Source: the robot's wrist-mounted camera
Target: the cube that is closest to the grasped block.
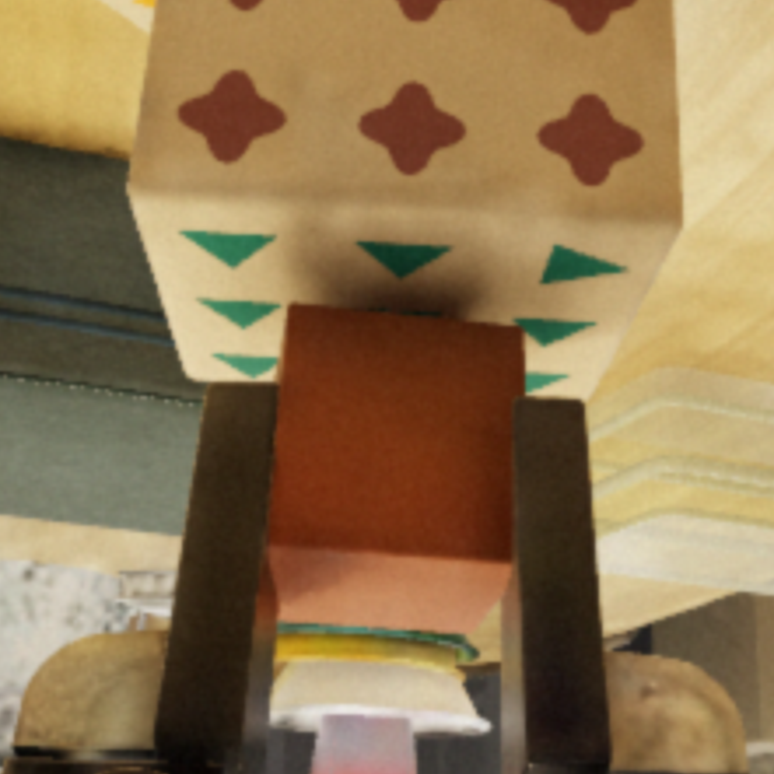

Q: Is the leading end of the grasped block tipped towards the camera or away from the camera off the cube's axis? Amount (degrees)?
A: Away, 6°
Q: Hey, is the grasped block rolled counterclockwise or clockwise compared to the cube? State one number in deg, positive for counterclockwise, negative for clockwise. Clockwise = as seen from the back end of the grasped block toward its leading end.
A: -7
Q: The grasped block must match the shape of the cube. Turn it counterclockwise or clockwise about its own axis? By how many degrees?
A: Counterclockwise, 7°
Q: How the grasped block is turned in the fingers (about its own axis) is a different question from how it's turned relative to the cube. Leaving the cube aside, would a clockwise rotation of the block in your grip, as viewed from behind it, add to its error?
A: Yes
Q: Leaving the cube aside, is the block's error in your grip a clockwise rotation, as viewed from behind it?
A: Yes
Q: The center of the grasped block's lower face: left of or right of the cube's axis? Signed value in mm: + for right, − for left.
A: 0
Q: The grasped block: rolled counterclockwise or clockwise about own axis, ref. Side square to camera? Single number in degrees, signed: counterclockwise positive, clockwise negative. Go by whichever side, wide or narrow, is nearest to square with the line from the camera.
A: -8
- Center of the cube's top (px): (395, 320)
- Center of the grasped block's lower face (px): (389, 366)
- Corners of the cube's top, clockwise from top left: (123, 197), (685, 234), (589, 407), (184, 382)
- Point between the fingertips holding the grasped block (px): (396, 445)
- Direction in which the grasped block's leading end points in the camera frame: [0.02, -0.86, 0.51]
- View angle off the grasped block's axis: 64°
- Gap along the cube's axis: 6 mm
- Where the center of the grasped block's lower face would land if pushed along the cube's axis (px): (392, 315)
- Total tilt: 6°
